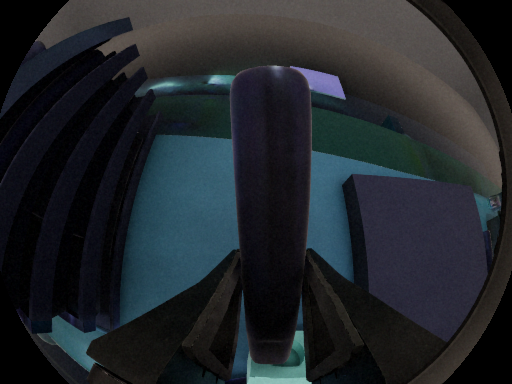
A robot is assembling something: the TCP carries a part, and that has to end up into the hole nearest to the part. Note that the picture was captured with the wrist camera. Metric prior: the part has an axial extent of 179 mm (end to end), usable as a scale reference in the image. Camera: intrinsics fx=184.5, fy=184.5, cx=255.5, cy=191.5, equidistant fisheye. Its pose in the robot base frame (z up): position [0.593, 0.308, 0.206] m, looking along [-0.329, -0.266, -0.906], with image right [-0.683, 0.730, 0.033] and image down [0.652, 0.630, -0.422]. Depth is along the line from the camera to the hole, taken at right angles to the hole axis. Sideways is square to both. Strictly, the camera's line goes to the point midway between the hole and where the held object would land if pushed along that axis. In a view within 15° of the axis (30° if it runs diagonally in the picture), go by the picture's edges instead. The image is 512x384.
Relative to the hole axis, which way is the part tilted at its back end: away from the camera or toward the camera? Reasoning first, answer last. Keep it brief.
If it were straight, the part would be seen about 34° from end-on
It's seen about 26° from end-on
Its back end leans 34 - 26 = 8° toward the camera, so its leading end points away from the camera
Answer: toward
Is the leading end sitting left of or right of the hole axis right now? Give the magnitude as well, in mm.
left, 11.7 mm
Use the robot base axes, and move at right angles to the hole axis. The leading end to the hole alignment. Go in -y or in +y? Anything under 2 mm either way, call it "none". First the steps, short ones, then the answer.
Move right ≈ 11.7 mm, along [-0.39, 0.88, 0.28]
Move away from the camera ≈ 10.3 mm, along [-0.62, -0.03, -0.78]
y: 11.7 × 0.88 + 10.3 × -0.03 = 10.0 mm
Answer: +y
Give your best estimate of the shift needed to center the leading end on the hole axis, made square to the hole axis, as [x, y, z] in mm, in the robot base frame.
[-11.0, 9.9, -4.8]
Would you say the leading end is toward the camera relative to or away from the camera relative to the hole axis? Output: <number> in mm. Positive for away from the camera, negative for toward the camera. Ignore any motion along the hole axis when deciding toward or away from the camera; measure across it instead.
-10.3
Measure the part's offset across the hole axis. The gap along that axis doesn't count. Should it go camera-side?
No.
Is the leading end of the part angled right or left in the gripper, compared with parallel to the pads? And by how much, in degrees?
right, 1°
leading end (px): [270, 350]
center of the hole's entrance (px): [284, 352]
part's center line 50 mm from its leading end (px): [271, 317]
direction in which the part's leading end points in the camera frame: [0.03, 0.97, 0.25]
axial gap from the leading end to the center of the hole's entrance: 11.3 mm
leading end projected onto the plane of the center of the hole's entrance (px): [267, 356]
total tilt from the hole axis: 11°
